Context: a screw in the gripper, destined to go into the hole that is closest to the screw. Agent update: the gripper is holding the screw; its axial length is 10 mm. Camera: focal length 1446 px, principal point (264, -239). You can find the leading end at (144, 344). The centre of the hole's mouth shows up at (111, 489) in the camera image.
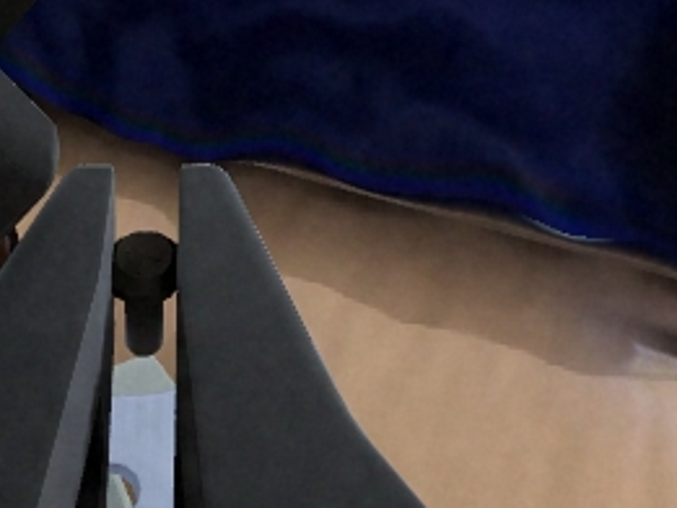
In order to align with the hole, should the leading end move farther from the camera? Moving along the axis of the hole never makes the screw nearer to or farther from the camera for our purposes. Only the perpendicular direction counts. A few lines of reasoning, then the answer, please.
Leading end at (144, 344), hole at (111, 489)
Gap along the axis ≈ 14.5 mm
Pushed straight in, it lands at (117, 460)
Its miss has a component of 29.6 px farther from the camera
Scale that way ≈ 12.32 px/mm
Offset = 29.6 / 12.32 = 2.4 mm
=> no
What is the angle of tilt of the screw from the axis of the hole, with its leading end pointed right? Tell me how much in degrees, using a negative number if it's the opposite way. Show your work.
Leading end at (144, 344)
10 mm back along its center line: (144, 253)
If it were straight, that would be at (165, 254)
The difference has a component of 20.6 px left
At about 14.49 px/mm, that's 20.6 / 14.49 = 1.4 mm
Its upper end leans asin(1.4 / 10) = 8° that way, so its leading end points right
=> 8
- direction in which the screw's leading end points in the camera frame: [-0.04, 0.84, 0.54]
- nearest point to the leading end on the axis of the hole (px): (138, 373)
